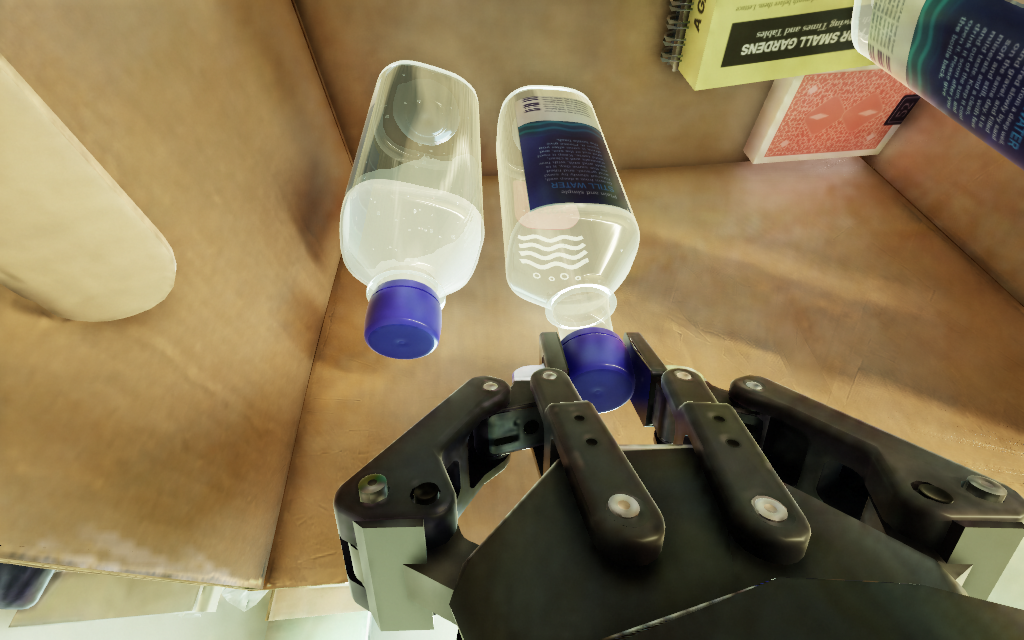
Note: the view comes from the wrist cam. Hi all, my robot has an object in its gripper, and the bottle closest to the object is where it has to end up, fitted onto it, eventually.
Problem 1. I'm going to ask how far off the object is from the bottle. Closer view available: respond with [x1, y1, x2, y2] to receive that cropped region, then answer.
[520, 280, 670, 430]
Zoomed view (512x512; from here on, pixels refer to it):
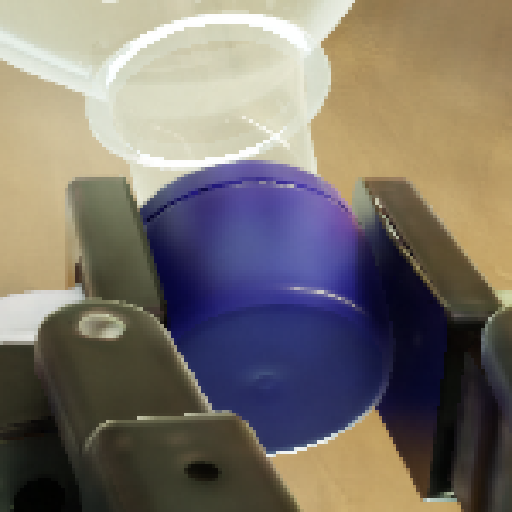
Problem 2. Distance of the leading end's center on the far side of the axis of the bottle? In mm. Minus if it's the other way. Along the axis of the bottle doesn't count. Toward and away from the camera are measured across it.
-6.2
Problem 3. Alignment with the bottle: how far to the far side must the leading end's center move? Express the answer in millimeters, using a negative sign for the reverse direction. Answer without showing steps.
6.2
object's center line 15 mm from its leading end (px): [256, 337]
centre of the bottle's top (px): [231, 210]
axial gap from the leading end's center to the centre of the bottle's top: 8.7 mm
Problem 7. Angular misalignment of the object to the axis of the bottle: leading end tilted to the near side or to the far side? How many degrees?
far side, 14 deg
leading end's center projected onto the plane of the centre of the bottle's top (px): [224, 185]
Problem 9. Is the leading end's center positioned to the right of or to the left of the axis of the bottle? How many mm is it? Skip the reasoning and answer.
left, 0.3 mm
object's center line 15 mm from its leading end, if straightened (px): [260, 355]
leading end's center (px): [236, 244]
